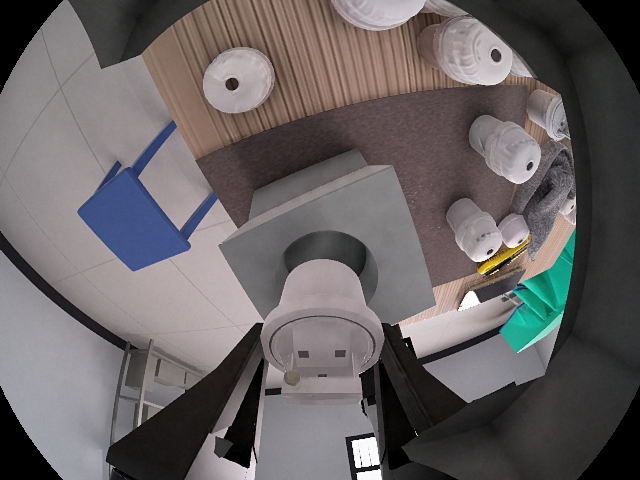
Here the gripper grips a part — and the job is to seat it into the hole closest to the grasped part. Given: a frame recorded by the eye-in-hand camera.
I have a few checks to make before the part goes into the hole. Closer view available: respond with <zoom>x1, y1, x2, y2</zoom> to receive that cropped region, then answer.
<zoom>160, 160, 440, 440</zoom>
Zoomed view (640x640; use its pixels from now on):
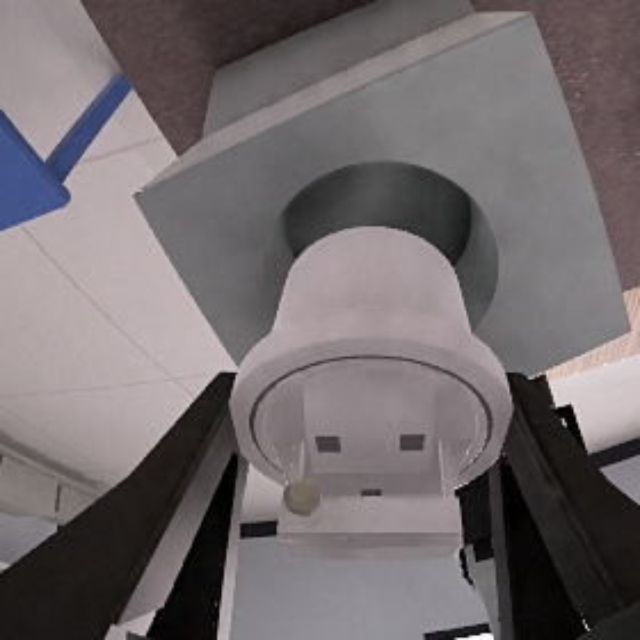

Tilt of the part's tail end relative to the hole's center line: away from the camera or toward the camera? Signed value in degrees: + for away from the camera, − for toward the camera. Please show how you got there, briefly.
If it were straight, the part would be seen about 29° from end-on
It's seen about 40° from end-on
Its tail end leans 40 - 29 = 11° away from the camera, so its leading end points toward the camera
Final answer: 11

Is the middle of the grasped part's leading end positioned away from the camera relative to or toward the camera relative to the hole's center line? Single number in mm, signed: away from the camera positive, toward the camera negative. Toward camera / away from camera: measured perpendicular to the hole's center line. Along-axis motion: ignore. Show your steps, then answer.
Leading end at [372, 299], hole at [381, 276]
Gap along the axis ≈ 4.9 mm
Pushed straight in, it lands at [371, 289]
Its miss has a component of 12.3 px away from the camera
Scale that way ≈ 3.83 px/mm
Offset = 12.3 / 3.83 = 3.2 mm
Final answer: 3.2

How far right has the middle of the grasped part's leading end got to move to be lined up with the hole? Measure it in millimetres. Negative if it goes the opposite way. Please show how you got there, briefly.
Leading end at [372, 299], hole at [381, 276]
Gap along the axis ≈ 4.9 mm
Pushed straight in, it lands at [371, 289]
Its miss has a component of 10.8 px left
Scale that way ≈ 4.33 px/mm
Offset = 10.8 / 4.33 = 2.5 mm
Final answer: 2.5

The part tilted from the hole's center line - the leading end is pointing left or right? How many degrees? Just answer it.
right, 1°

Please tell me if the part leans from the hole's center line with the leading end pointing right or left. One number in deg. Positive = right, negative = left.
1
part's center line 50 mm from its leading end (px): [370, 495]
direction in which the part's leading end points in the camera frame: [0.01, -0.46, 0.89]
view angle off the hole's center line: 27°
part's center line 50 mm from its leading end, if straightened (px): [376, 460]
